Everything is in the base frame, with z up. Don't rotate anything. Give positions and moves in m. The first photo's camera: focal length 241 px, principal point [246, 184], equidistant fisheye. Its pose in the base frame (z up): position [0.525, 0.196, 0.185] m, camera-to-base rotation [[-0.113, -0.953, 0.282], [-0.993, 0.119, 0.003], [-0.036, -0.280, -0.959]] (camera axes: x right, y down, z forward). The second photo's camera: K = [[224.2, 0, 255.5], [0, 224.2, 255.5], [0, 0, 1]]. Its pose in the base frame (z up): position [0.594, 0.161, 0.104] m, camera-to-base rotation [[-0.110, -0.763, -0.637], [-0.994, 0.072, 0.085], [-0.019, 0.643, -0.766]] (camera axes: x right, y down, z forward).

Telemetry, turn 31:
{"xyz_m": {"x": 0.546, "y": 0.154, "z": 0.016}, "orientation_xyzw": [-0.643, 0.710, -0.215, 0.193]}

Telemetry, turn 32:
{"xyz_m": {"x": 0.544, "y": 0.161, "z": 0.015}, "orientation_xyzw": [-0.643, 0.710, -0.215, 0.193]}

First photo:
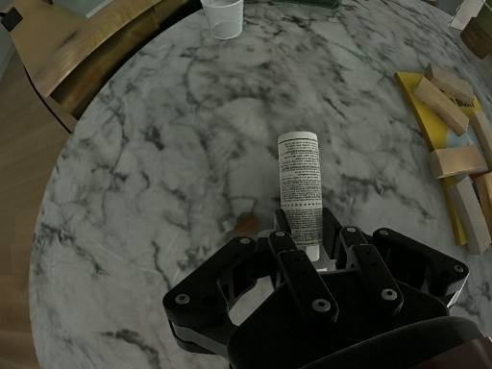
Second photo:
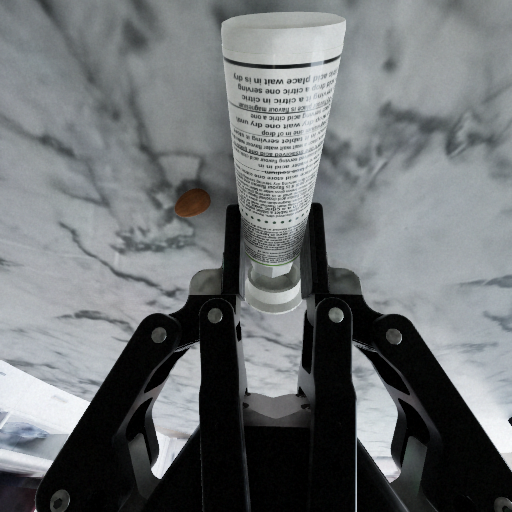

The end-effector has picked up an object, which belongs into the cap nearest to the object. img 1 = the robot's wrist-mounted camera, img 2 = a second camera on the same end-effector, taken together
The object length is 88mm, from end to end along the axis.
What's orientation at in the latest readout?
[-0.643, 0.710, -0.215, 0.193]

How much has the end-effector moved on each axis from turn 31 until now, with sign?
{"x": -0.002, "y": 0.007, "z": -0.001}
